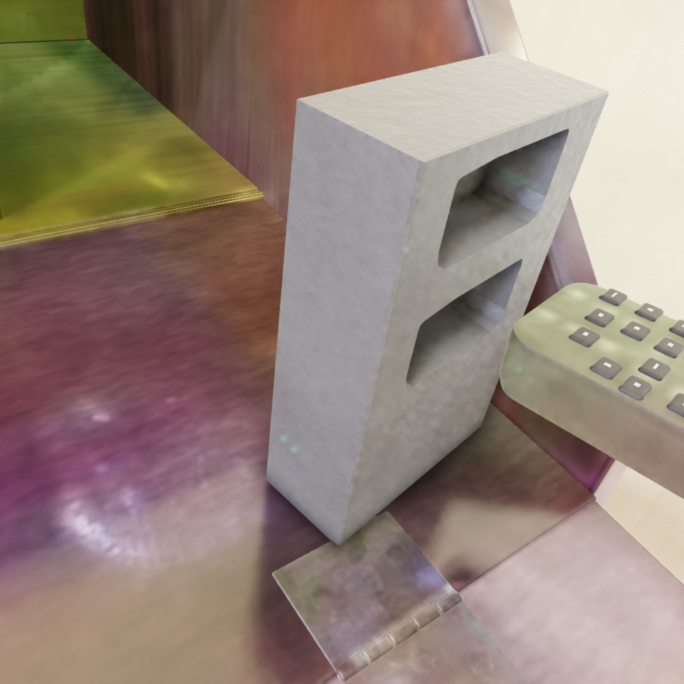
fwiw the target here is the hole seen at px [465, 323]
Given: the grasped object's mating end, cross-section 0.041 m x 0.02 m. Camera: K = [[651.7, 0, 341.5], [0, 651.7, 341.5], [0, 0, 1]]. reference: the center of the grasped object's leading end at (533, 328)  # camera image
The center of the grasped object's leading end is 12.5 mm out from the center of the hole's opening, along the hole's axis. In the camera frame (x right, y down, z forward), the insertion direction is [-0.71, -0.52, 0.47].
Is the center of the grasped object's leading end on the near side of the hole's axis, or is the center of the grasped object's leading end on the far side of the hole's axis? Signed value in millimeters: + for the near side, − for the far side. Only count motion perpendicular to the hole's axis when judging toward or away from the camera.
-11.9
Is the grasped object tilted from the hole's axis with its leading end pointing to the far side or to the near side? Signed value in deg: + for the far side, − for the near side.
2
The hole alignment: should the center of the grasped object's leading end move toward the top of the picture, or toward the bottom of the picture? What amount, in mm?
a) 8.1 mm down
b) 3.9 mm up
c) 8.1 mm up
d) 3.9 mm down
a
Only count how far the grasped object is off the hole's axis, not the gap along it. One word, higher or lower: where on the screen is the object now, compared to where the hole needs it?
higher
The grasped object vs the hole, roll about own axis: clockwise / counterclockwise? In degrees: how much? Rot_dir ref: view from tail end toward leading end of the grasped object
1 deg clockwise
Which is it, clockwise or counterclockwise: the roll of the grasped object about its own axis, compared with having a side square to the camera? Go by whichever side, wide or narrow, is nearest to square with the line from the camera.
counterclockwise
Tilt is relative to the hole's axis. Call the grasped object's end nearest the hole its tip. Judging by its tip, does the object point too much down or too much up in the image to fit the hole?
down
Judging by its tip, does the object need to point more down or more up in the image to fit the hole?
up
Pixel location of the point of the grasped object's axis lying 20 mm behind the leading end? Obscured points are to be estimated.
(603, 363)
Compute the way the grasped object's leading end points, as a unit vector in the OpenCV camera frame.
[-0.73, -0.46, 0.52]
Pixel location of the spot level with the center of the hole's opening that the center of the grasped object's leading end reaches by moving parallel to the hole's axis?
(494, 305)
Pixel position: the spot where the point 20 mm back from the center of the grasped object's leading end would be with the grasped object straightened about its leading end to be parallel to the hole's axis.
(601, 368)
